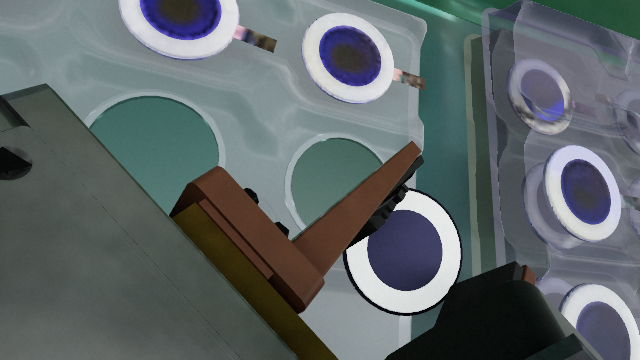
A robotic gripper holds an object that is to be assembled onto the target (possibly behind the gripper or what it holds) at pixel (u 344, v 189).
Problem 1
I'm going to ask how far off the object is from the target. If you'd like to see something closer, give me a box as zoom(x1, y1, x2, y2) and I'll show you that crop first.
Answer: zoom(260, 30, 590, 360)
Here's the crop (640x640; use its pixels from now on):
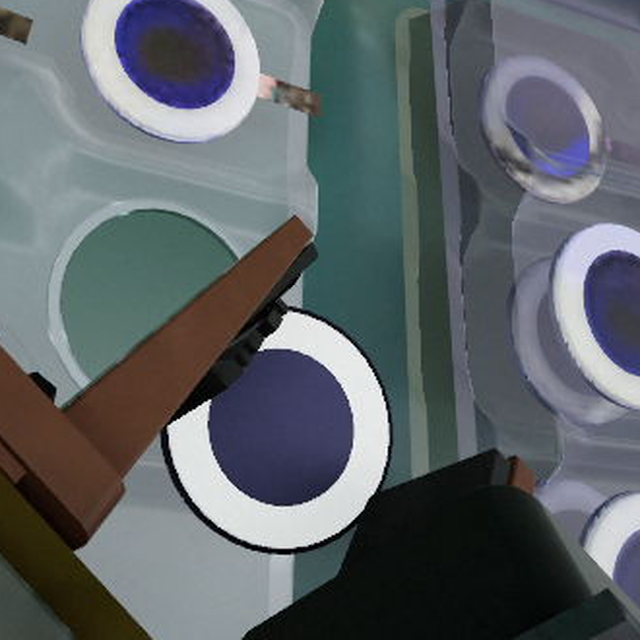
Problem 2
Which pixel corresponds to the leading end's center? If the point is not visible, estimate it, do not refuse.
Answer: [276, 425]
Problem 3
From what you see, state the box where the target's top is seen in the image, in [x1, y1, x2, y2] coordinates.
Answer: [49, 196, 268, 427]
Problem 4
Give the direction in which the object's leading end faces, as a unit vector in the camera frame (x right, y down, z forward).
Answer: [-0.19, 0.18, 0.97]
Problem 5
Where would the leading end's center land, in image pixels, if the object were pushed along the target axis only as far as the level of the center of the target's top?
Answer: [237, 431]
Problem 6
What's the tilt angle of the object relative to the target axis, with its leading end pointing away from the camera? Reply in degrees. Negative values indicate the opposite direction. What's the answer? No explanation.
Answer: +9
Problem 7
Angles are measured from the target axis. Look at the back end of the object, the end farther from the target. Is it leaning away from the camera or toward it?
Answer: Toward it
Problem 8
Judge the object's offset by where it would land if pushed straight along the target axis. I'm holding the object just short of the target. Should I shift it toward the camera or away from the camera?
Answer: I should shift it toward the camera.
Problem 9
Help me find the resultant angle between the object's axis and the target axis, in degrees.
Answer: 9°
